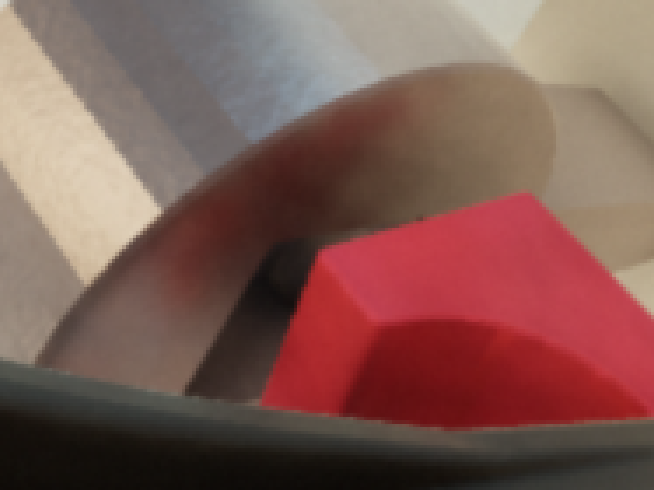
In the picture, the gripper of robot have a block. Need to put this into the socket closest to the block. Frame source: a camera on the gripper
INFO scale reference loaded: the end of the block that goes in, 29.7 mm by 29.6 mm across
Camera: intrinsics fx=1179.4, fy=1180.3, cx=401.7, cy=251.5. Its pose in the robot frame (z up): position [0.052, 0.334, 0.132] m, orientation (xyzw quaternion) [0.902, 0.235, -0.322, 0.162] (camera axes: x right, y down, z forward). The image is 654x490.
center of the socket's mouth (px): [312, 317]
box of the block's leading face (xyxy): [241, 185, 529, 437]
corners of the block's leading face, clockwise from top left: [314, 246], [529, 185], [438, 360], [241, 437]
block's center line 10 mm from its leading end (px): [439, 378]
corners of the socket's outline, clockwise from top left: [273, 242], [454, 213], [341, 374], [162, 427]
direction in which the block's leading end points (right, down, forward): [-0.58, -0.68, 0.45]
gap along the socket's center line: 8.8 mm
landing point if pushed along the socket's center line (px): [338, 254]

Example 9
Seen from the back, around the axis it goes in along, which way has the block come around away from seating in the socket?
Counterclockwise

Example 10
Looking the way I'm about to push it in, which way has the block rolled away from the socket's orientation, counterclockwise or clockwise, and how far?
Counterclockwise, 11°.

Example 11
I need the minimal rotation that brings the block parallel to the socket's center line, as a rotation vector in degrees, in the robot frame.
[1, 3, -3]

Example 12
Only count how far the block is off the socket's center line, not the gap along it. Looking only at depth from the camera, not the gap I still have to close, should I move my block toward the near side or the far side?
Toward the far side.

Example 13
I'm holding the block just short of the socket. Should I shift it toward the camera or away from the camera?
I should shift it away from the camera.

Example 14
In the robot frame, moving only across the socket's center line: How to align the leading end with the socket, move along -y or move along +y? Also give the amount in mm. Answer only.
10.9 mm -y

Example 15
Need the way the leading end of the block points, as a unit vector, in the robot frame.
[-0.98, 0.18, -0.05]

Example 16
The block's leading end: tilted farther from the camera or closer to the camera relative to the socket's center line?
farther

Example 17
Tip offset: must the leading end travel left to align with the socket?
yes

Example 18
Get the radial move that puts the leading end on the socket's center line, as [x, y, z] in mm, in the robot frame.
[-2.5, -10.9, -2.4]

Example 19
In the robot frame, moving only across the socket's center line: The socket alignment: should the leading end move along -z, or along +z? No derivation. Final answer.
-z
